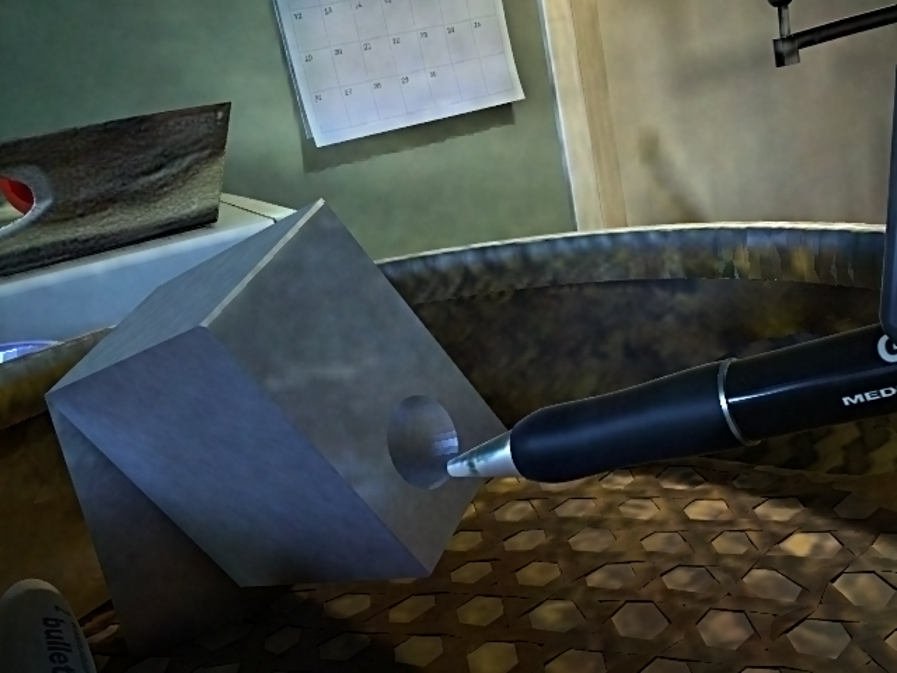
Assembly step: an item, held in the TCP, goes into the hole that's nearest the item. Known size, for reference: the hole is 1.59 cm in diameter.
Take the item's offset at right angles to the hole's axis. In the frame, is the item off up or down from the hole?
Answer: down

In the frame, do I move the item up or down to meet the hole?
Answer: up

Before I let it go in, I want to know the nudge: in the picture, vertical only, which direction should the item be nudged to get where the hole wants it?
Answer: Up

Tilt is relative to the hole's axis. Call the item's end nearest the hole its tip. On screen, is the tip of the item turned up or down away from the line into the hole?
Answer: down

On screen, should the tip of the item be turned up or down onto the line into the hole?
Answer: up

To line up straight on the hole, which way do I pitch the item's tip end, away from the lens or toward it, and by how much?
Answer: Away from the lens, 5.7°

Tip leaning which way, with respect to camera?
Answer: Toward the camera.

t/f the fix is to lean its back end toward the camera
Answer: true

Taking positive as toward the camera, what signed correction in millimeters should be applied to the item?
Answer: -4.2 mm

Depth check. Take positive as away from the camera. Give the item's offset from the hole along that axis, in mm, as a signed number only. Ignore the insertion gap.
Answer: -4.2

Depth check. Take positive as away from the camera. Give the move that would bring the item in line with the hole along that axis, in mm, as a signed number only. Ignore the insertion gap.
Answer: +4.2
